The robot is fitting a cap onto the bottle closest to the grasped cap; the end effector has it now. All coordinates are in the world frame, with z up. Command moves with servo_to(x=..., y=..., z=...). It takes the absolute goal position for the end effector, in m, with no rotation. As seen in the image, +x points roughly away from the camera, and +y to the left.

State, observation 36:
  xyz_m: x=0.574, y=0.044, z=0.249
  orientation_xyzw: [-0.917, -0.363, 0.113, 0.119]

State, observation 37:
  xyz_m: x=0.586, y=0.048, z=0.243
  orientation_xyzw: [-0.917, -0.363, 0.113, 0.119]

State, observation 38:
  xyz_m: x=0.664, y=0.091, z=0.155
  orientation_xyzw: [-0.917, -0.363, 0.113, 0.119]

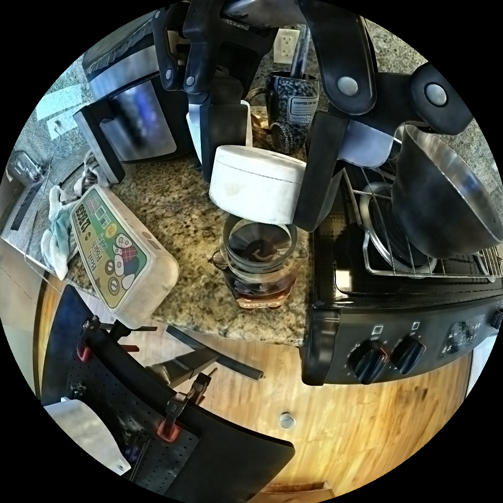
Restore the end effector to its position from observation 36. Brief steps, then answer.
Now at x=0.664, y=0.091, z=0.155
Move by x=-0.090, y=-0.047, z=0.094
x: 0.664 - 0.090 = 0.574
y: 0.091 - 0.047 = 0.044
z: 0.155 + 0.094 = 0.249
Final answer: servo_to(x=0.574, y=0.044, z=0.249)

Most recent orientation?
[-0.917, -0.363, 0.113, 0.119]

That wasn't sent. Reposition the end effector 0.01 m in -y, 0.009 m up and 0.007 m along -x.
servo_to(x=0.657, y=0.081, z=0.164)
